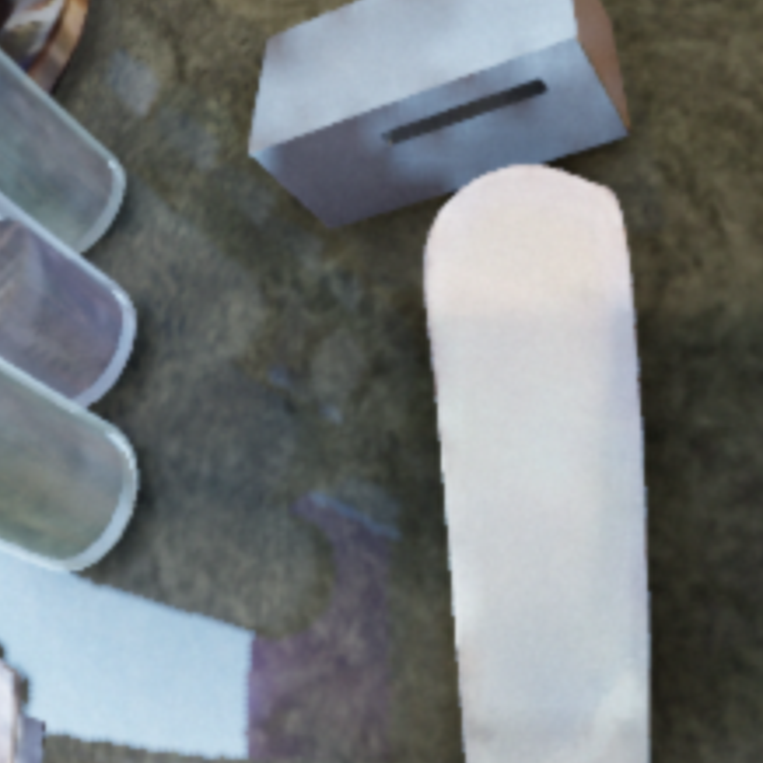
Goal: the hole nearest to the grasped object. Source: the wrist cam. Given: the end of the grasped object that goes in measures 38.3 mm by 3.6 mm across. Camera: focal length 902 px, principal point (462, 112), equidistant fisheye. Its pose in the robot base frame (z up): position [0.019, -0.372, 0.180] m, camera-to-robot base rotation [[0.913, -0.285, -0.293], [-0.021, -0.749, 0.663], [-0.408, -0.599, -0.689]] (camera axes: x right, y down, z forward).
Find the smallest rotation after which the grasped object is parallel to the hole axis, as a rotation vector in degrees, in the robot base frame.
[1, 0, 0]
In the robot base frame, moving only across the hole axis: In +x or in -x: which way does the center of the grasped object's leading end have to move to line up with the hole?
-x
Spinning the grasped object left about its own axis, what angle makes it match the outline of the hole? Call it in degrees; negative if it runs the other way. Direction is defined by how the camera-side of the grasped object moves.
21
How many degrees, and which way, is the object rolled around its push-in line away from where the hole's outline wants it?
21° clockwise.
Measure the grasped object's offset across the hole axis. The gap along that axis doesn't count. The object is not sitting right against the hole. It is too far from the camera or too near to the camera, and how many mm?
Too near to the camera, by 3 mm.
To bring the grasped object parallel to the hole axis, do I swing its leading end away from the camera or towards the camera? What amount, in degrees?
Towards, 1°
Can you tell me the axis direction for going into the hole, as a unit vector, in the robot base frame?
[0.00, 1.00, 0.00]
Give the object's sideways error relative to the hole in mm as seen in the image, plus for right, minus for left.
+12 mm
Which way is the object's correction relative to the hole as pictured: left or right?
Left
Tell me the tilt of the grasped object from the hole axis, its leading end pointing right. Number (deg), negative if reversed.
0
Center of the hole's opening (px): (462, 113)
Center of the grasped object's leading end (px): (521, 169)
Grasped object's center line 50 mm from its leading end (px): (536, 394)
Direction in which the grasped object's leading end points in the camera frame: [-0.02, -0.73, 0.68]
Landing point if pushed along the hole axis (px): (515, 101)
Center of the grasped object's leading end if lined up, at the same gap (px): (463, 180)
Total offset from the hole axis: 12 mm
